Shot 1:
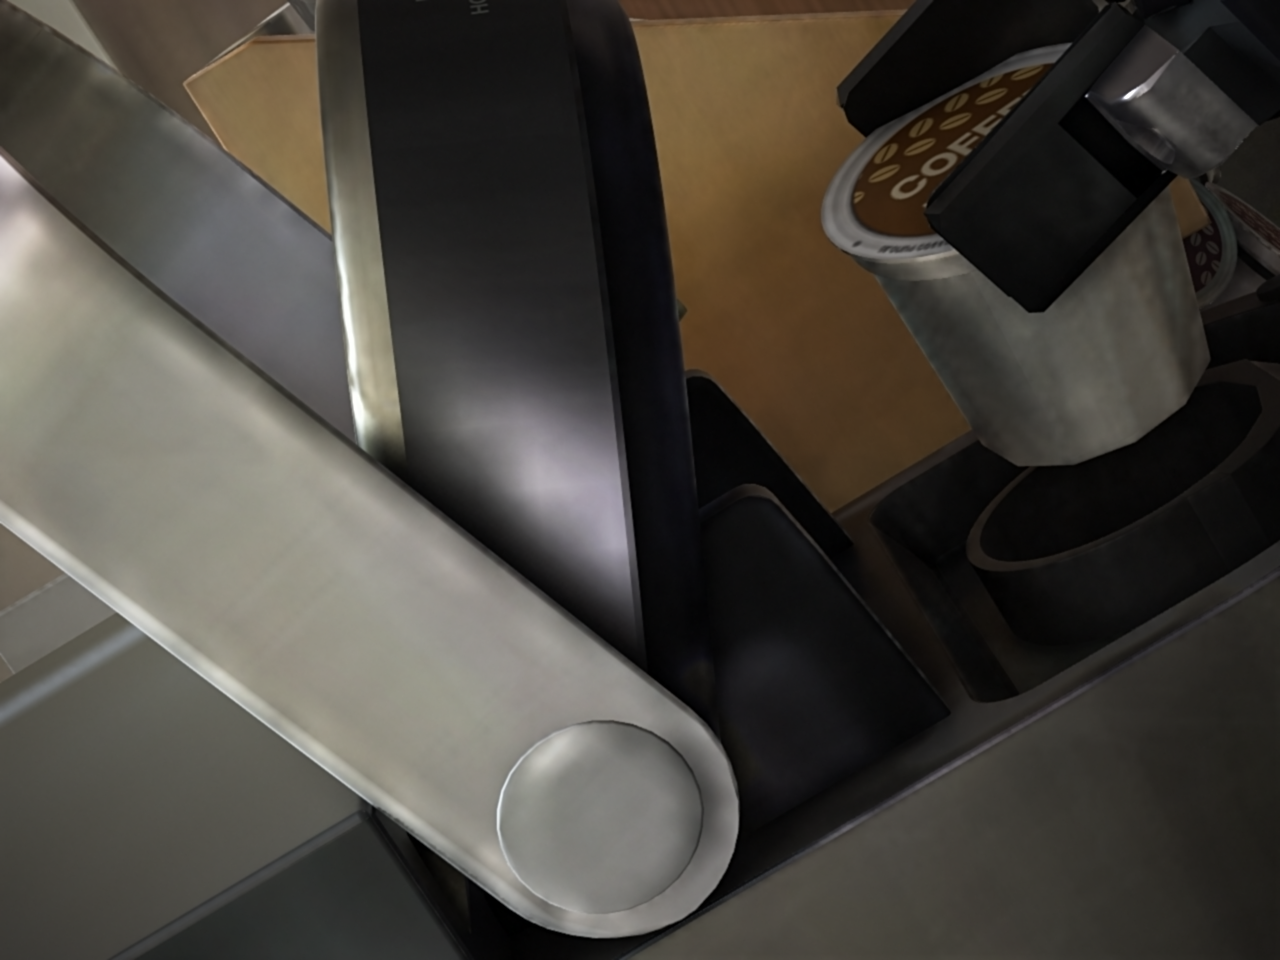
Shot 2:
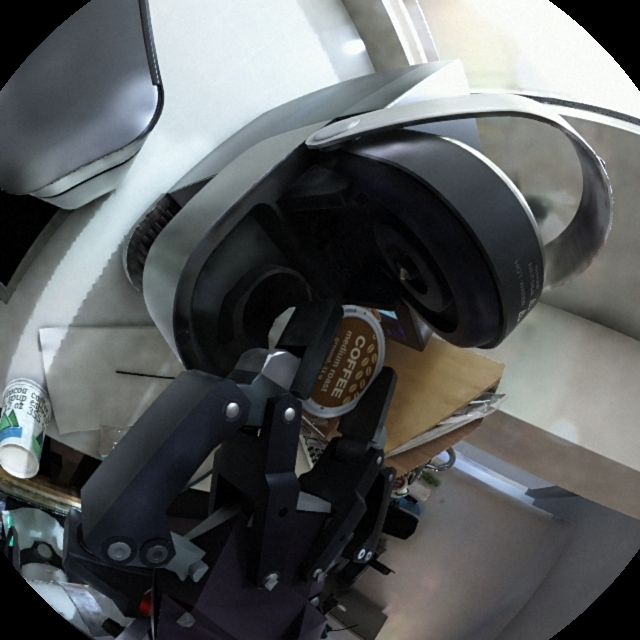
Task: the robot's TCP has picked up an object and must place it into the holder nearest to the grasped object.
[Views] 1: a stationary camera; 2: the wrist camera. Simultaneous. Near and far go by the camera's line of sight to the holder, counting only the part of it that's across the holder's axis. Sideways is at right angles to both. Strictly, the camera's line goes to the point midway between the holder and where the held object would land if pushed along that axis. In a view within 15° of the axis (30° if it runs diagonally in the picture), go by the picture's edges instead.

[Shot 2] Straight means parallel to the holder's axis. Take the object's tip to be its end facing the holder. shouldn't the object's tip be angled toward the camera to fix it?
yes
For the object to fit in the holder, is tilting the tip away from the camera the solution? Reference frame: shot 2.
No
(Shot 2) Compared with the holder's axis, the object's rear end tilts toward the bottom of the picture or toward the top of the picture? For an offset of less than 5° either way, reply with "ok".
ok
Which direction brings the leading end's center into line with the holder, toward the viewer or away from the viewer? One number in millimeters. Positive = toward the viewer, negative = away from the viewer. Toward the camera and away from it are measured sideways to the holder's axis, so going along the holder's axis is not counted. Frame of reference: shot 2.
14
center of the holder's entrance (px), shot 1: (1119, 471)
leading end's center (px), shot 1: (1094, 389)
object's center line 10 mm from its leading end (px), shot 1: (1071, 337)
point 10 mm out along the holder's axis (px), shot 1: (1087, 414)
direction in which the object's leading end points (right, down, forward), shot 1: [0.44, 0.76, 0.49]
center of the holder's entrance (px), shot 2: (278, 313)
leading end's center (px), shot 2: (297, 338)
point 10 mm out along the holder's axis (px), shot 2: (289, 319)
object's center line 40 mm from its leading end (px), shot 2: (338, 360)
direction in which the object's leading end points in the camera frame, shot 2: [-0.53, -0.20, 0.82]
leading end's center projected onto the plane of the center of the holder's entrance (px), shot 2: (288, 333)
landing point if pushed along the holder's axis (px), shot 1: (1118, 432)
